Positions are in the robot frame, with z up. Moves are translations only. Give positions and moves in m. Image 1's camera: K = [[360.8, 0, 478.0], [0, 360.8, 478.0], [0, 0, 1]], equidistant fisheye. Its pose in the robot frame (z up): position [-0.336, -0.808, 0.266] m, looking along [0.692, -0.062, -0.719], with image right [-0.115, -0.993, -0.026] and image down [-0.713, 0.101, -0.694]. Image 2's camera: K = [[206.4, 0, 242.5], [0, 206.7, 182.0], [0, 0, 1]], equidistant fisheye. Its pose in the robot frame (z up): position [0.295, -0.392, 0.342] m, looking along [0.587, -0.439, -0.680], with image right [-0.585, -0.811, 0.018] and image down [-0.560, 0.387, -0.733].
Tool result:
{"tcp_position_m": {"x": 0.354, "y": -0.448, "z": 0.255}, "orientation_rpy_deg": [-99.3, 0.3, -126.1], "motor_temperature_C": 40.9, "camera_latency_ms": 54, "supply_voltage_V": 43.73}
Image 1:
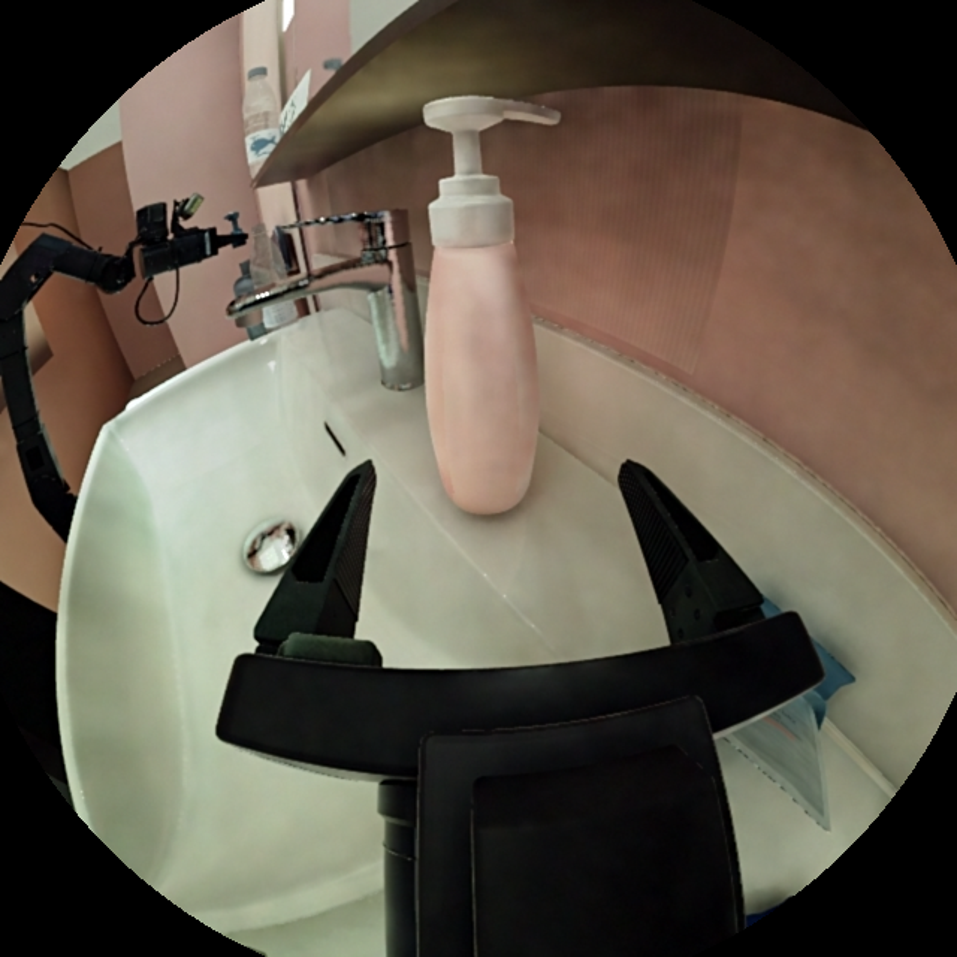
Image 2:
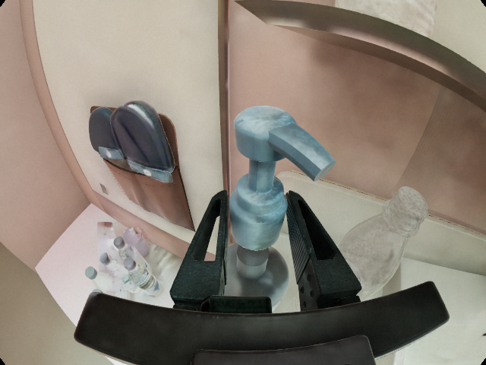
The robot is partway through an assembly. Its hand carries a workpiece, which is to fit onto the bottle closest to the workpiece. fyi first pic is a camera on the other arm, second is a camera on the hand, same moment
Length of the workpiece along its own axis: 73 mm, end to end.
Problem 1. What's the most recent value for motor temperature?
40.9 C
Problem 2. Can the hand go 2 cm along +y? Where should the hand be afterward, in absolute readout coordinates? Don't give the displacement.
{"x": 0.354, "y": -0.428, "z": 0.255}
